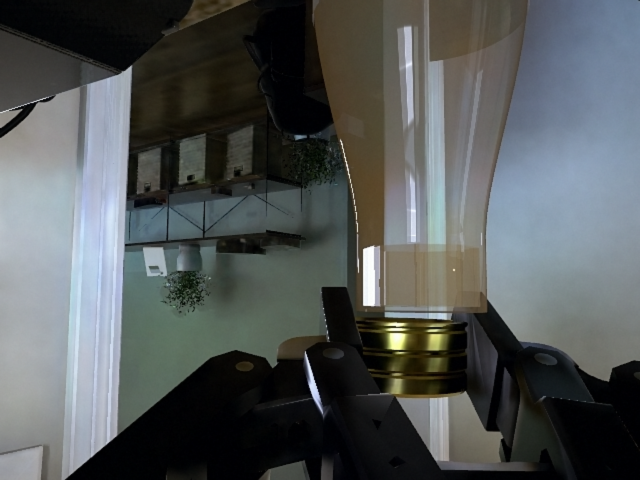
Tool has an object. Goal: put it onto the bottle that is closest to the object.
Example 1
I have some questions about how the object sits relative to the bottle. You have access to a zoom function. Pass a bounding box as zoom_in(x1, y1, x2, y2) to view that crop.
zoom_in(260, 170, 540, 450)
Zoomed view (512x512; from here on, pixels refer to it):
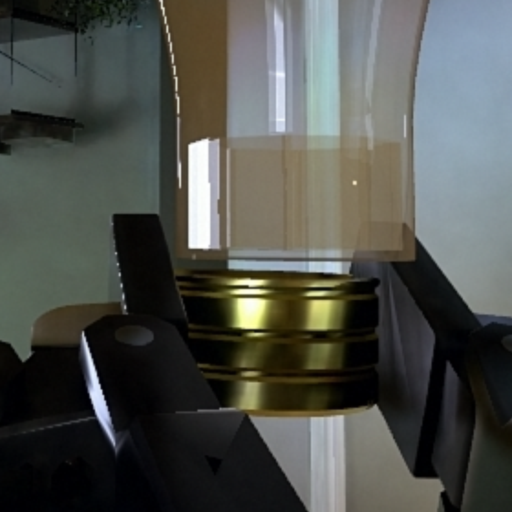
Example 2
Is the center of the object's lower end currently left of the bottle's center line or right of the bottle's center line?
Left
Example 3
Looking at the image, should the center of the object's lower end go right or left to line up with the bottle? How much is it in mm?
4 mm right
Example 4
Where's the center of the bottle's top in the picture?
(293, 258)
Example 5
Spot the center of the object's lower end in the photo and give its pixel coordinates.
(263, 273)
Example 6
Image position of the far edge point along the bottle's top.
(291, 255)
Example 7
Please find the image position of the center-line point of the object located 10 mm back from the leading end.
(262, 340)
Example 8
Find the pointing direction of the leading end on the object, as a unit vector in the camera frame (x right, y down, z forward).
[0.02, -1.00, 0.10]
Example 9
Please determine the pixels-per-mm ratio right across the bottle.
7.4
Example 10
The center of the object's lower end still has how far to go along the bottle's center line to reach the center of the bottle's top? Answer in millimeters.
3 mm
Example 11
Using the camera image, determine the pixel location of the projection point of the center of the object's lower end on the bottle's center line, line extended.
(293, 278)
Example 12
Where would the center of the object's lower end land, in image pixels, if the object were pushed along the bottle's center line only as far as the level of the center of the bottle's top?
(263, 255)
